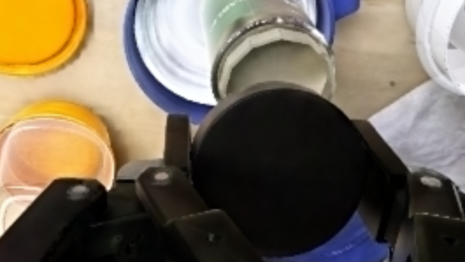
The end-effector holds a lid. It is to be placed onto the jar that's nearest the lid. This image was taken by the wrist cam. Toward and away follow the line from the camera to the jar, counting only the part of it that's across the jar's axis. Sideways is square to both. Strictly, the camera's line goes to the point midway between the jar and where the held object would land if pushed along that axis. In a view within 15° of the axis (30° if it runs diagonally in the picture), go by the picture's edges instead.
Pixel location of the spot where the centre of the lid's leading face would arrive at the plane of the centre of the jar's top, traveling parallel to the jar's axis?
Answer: (248, 89)

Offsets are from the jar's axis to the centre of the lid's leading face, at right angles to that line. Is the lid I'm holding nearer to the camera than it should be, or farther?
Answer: It's nearer than it should be.

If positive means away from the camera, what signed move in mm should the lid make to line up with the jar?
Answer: +4.6 mm

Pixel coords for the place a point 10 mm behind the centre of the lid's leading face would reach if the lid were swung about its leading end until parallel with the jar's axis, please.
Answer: (278, 184)

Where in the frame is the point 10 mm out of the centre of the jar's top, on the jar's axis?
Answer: (284, 103)

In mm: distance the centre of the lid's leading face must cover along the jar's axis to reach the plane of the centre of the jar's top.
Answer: 46.1 mm

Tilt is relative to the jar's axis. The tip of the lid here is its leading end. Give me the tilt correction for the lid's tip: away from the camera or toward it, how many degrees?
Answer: Toward the camera, 19°

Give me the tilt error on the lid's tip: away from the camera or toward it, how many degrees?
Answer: Away from the camera, 19°

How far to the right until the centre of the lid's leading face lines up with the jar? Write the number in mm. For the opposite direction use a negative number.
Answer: 10.6

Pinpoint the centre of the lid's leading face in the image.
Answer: (272, 163)

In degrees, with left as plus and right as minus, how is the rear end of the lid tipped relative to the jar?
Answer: -6°

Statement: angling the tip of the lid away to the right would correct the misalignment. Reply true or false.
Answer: true

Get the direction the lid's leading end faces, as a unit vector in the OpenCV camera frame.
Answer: [-0.06, -0.19, 0.98]

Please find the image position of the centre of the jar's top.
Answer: (278, 89)

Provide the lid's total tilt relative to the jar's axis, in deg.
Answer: 20°
